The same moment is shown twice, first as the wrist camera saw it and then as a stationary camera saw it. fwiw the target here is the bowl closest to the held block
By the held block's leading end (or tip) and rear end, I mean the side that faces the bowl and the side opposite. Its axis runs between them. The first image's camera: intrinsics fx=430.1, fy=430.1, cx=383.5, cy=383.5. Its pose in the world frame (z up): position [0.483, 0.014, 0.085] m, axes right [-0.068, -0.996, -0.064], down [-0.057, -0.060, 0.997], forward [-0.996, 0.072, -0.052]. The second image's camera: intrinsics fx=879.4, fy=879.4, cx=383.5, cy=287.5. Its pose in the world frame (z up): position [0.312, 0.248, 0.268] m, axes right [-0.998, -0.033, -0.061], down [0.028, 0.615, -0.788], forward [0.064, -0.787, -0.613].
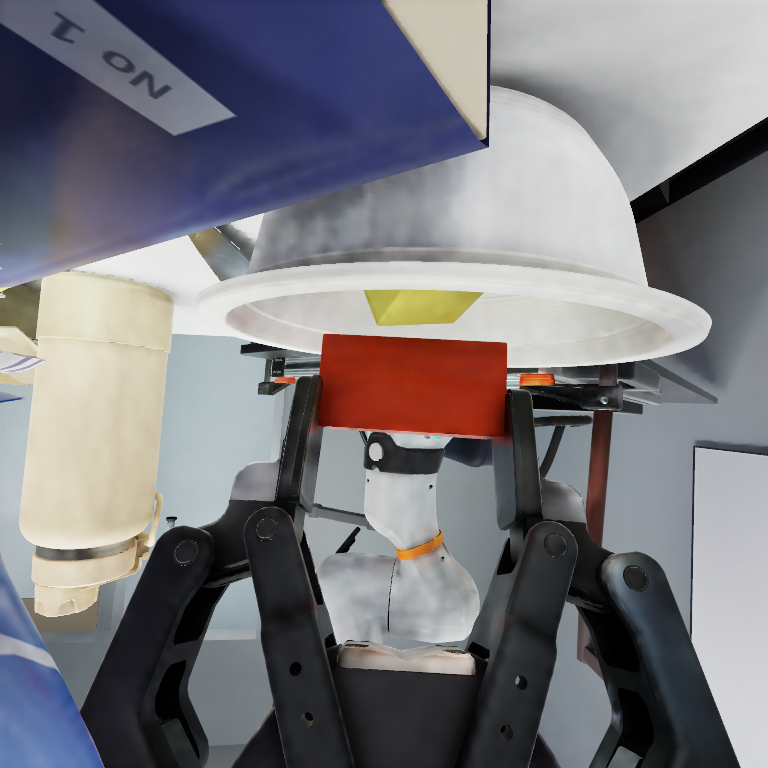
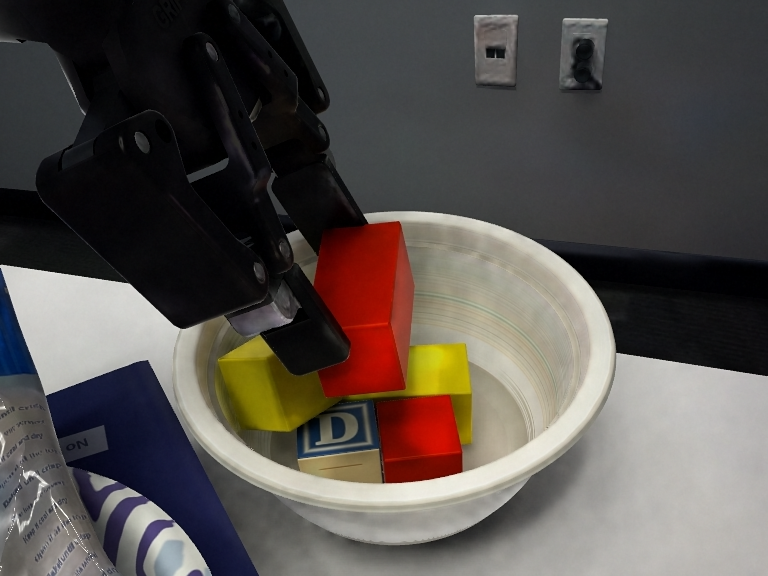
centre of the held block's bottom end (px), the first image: (413, 346)
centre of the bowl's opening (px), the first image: (433, 342)
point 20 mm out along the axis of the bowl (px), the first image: (430, 398)
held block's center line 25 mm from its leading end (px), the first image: (409, 419)
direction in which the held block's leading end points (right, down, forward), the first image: [0.07, -0.99, 0.15]
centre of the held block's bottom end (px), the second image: (373, 338)
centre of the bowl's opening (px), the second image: (391, 331)
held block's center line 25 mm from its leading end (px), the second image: (360, 282)
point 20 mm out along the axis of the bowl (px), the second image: (388, 287)
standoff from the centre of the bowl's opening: 3 mm
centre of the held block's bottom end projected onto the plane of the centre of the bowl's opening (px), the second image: (373, 344)
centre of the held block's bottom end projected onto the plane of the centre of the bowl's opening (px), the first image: (413, 338)
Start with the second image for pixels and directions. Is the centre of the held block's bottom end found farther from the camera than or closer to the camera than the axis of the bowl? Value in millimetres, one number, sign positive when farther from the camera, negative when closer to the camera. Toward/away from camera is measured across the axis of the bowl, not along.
-6
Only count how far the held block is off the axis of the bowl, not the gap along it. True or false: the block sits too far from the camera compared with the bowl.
False
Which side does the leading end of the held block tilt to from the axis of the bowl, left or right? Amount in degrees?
right, 5°
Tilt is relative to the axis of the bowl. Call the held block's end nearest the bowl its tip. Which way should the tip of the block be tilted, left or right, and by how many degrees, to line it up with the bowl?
Left, 5 degrees
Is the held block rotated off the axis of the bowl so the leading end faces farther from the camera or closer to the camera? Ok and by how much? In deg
closer, 1°
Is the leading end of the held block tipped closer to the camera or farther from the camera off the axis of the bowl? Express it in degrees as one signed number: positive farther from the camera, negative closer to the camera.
-1
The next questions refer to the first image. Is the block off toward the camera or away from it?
toward
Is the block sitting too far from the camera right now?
No
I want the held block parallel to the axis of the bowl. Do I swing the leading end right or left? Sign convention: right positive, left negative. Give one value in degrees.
0
